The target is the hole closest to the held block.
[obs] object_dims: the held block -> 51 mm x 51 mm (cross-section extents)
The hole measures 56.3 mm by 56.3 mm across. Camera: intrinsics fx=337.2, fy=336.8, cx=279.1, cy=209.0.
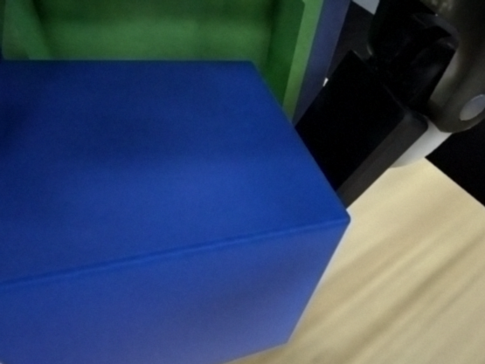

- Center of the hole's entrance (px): (179, 111)
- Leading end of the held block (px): (151, 152)
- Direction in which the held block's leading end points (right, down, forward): [-0.35, -0.73, 0.58]
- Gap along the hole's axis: 3.6 mm
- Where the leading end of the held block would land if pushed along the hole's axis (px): (150, 143)
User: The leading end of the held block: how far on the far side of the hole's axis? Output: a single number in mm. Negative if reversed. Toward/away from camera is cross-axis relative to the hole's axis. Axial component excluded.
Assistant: +9.7
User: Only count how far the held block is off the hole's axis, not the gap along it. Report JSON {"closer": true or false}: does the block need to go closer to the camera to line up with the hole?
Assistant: {"closer": true}
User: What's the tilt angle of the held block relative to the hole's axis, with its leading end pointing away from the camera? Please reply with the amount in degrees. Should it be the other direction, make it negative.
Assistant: +4.2
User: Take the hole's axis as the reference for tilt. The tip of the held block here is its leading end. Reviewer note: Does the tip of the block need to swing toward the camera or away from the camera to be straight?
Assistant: The tip needs to swing 4.2° toward the camera.
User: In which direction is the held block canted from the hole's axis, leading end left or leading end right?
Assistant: Left
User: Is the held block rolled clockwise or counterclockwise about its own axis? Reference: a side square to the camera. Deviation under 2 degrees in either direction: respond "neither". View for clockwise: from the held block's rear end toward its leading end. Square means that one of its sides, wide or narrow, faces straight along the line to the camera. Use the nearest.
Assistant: Clockwise
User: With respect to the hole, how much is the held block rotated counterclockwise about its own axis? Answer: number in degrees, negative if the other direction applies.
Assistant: -1.1
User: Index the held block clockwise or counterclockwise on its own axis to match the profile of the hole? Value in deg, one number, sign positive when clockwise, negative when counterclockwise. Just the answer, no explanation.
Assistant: -1.1
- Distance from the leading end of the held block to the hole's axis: 13.0 mm
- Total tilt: 5.1 degrees
